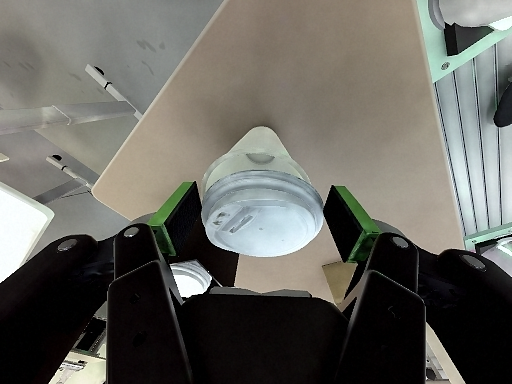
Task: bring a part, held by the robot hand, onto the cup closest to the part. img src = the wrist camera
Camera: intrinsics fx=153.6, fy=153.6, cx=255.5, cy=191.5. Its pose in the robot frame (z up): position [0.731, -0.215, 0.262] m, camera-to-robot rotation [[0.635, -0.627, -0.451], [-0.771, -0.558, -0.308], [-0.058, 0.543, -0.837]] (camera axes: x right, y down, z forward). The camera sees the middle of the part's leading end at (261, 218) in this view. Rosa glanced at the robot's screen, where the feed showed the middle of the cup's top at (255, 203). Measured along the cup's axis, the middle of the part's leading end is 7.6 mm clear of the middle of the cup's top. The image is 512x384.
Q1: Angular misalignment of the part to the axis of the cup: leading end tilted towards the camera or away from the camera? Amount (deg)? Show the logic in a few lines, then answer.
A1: If it were straight, the part would be seen about 43° from end-on
It's seen about 52° from end-on
Its back end leans 52 - 43 = 9° away from the camera, so its leading end points towards the camera
Final answer: 9 degrees towards

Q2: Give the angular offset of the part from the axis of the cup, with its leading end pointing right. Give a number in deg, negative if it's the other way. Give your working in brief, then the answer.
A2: Leading end at (261, 218)
10 mm back along its center line: (261, 228)
If it were straight, that would be at (261, 227)
The difference has a component of 0.1 px right
At about 1.36 px/mm, that's 0.1 / 1.36 = 0.1 mm
Its back end leans asin(0.1 / 10) = 1° that way, so its leading end points left
Final answer: -1

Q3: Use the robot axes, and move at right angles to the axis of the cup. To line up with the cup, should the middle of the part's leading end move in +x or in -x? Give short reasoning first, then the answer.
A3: Move right ≈ -5.3 mm, along [0.60, -0.80, 0.00]
Move away from the camera ≈ -7.8 mm, along [-0.80, -0.60, 0.00]
x: -5.3 × 0.6 + -7.8 × -0.8 = 3.1 mm
Final answer: +x

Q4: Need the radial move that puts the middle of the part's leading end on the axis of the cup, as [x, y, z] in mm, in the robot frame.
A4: [3.0, 8.9, 0.0]

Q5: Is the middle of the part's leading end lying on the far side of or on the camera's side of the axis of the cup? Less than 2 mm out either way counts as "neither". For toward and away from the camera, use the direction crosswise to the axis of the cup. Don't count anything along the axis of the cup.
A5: Far side

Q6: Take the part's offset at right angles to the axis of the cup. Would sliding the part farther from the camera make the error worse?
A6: Yes

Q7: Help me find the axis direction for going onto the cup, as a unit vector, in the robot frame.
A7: [0.00, 0.00, -1.00]

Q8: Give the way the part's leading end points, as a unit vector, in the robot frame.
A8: [0.13, 0.11, -0.99]

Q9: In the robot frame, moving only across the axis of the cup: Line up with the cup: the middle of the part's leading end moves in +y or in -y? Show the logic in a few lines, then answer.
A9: Move right ≈ -5.3 mm, along [0.60, -0.80, 0.00]
Move away from the camera ≈ -7.8 mm, along [-0.80, -0.60, 0.00]
y: -5.3 × -0.8 + -7.8 × -0.6 = 8.9 mm
Final answer: +y

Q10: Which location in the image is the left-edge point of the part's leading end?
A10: (202, 214)

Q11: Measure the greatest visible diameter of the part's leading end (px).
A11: 122

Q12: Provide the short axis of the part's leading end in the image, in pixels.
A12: 77

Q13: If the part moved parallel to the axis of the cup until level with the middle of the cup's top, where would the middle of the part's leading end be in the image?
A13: (261, 211)
